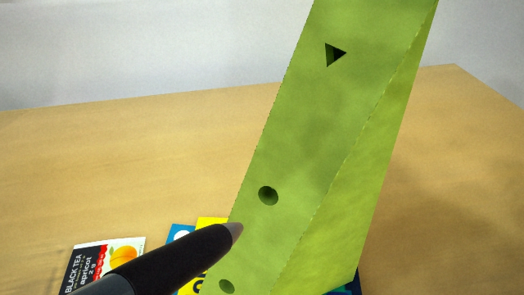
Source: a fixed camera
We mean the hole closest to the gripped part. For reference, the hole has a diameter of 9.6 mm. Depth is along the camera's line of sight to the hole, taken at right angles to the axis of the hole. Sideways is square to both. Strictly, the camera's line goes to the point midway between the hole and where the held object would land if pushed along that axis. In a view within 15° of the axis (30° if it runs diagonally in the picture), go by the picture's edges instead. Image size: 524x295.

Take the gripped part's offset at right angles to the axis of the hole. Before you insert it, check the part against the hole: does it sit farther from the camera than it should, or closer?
Closer
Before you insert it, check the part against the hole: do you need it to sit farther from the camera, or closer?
Farther
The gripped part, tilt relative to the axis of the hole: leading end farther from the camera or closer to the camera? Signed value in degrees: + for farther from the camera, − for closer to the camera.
15
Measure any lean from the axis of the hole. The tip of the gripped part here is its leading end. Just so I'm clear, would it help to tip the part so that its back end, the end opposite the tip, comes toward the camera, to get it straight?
No
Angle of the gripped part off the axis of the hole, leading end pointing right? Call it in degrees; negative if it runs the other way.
10
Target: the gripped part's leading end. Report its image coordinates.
(238, 227)
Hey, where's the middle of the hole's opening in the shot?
(268, 195)
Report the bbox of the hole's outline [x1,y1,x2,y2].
[258, 185, 278, 205]
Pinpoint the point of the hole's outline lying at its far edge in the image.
(262, 202)
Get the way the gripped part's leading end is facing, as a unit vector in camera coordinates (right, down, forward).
[0.38, -0.03, 0.92]
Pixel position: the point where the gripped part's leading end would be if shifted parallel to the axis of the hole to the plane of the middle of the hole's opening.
(273, 185)
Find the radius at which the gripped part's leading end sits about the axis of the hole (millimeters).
6.0
